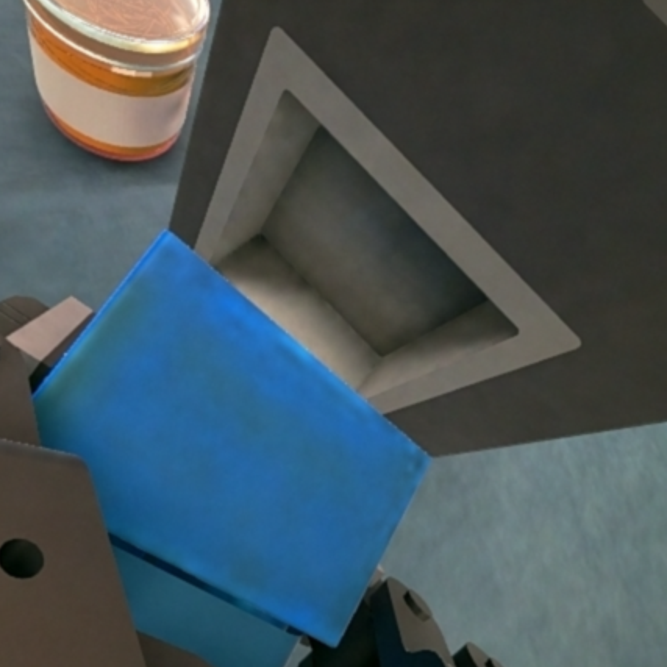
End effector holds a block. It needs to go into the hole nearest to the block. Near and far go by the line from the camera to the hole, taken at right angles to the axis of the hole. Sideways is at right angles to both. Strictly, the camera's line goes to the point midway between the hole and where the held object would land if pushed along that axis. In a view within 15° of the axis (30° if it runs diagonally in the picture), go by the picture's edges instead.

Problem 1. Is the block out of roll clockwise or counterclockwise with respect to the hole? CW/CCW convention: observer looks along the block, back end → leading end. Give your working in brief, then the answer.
Across its leading end, its midline runs from (134, 273) to (335, 432)
Matched to the hole, that would run from (133, 284) to (353, 435)
So it's rolled about 16° clockwise
So: clockwise

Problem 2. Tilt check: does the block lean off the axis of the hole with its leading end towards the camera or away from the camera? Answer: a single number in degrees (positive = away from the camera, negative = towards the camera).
-14

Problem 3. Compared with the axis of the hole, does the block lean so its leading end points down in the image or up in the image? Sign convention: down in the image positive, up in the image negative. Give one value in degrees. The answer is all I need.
-13
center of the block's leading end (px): (246, 361)
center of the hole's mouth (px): (319, 293)
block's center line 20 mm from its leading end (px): (197, 434)
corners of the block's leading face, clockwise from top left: (166, 227), (435, 460), (278, 416), (118, 295)
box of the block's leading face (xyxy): [118, 227, 435, 460]
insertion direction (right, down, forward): [0.64, -0.62, 0.46]
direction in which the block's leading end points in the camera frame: [0.54, -0.81, 0.22]

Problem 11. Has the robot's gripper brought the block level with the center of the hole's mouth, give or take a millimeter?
no
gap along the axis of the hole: 31.1 mm
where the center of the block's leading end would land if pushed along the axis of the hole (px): (320, 291)
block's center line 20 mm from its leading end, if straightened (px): (184, 419)
